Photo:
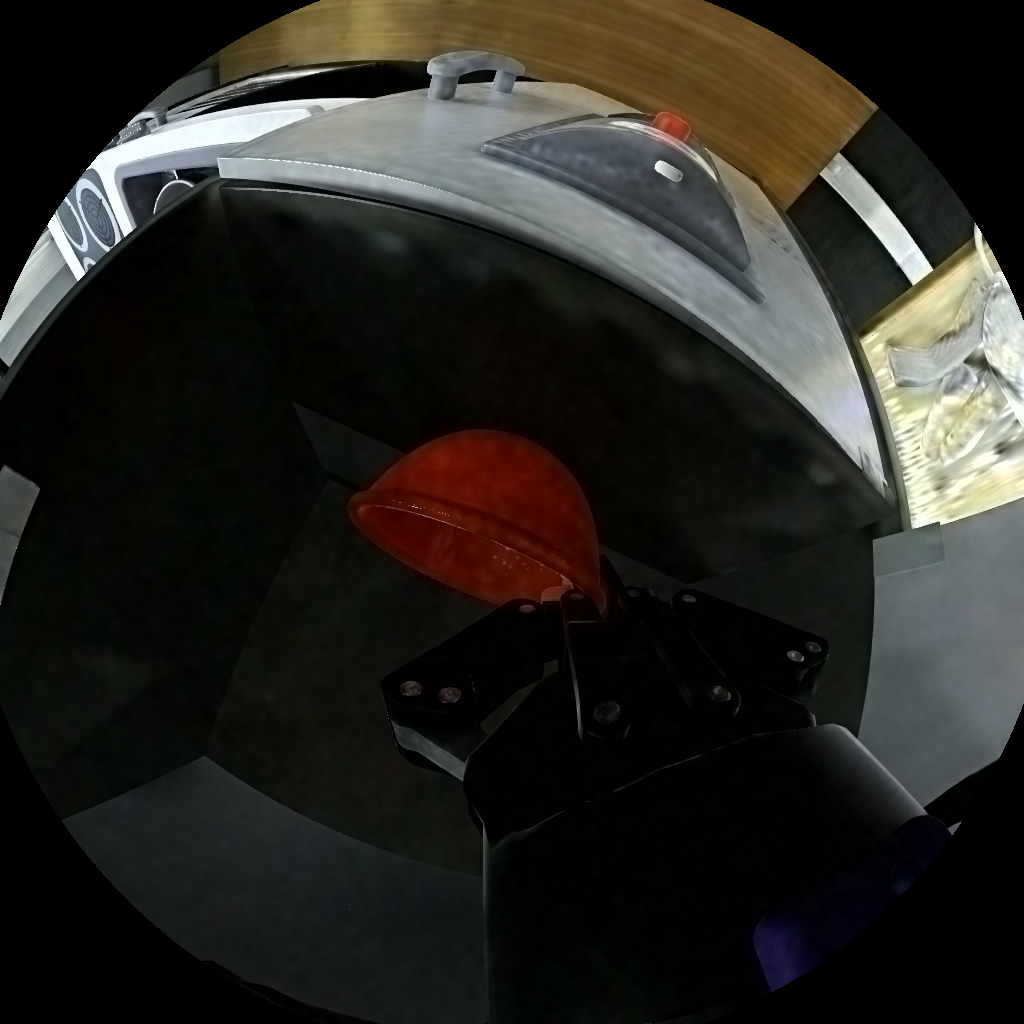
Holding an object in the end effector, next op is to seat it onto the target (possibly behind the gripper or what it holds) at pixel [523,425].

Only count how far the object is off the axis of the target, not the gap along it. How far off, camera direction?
28.7 mm too far from the camera.

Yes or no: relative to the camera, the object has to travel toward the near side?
Yes
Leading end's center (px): (512, 468)
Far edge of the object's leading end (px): (501, 492)
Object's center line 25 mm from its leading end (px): (492, 515)
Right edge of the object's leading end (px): (570, 493)
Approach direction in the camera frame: [0.36, -0.85, 0.38]
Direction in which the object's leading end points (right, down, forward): [0.34, -0.86, 0.38]
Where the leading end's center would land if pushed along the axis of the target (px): (515, 461)
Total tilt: 1°
